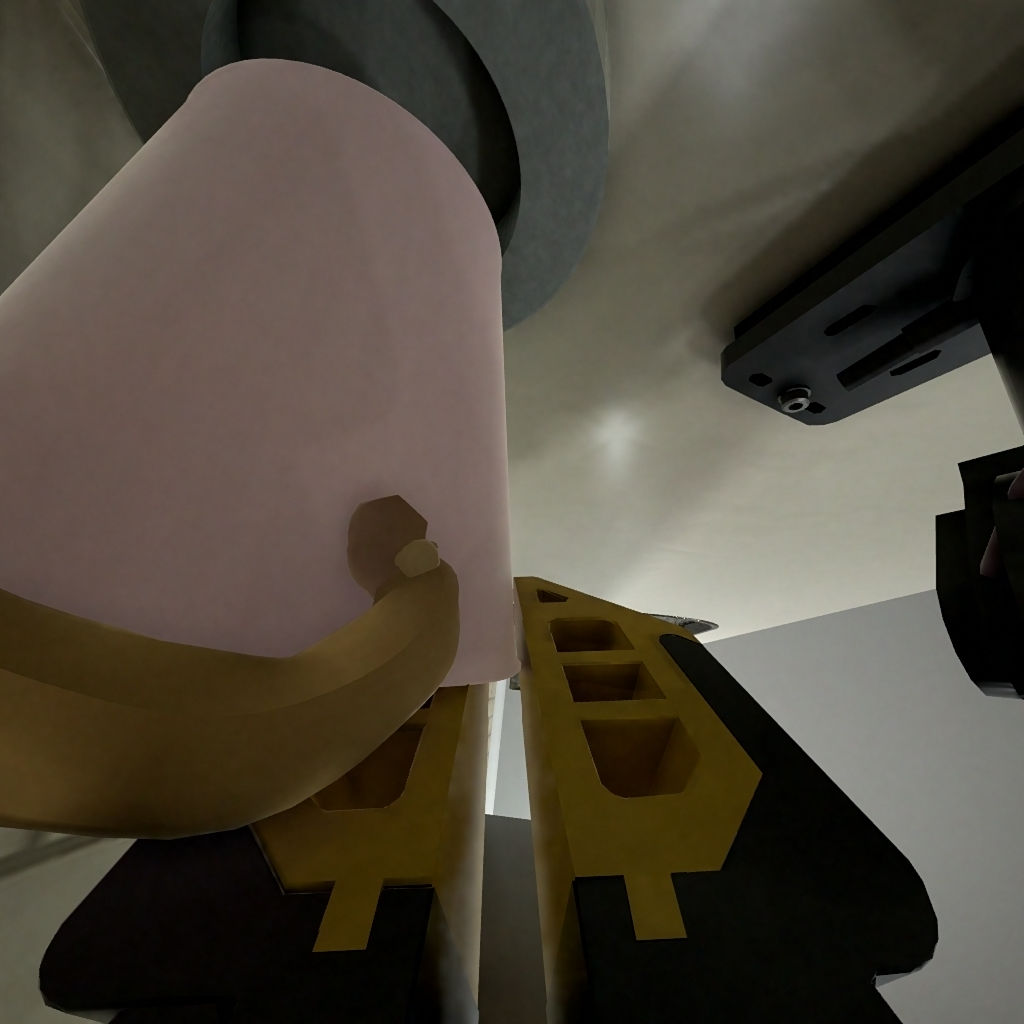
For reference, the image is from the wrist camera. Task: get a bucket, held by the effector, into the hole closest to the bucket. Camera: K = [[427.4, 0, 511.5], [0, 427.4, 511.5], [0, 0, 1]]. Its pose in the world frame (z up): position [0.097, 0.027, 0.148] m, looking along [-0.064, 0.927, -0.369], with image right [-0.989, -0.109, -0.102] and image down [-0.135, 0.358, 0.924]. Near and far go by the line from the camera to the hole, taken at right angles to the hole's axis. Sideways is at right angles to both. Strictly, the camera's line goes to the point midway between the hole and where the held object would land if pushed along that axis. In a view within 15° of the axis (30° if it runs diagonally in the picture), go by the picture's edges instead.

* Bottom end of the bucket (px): [358, 242]
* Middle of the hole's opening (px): [374, 179]
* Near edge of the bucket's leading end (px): [407, 106]
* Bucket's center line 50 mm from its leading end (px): [306, 432]
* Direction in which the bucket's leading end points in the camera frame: [0.13, -0.96, 0.25]
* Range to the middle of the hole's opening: 14.8 cm
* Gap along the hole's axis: 25.2 mm
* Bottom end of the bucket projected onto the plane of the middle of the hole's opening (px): [380, 176]
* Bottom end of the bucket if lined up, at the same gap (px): [351, 245]
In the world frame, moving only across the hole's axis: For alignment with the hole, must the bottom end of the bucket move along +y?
Yes
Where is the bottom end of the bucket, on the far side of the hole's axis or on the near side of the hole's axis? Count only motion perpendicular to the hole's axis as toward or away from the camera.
Near side
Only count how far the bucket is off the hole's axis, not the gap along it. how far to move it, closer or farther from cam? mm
farther, 1.8 mm
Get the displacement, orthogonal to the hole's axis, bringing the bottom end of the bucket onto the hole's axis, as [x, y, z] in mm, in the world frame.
[1.8, 1.1, 0.0]
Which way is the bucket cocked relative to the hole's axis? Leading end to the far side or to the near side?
Near side
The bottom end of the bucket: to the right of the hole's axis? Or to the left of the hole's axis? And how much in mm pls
Right, 1.1 mm
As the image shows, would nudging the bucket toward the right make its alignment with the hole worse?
Yes
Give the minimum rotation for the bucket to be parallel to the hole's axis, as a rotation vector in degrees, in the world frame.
[7, -1, 0]
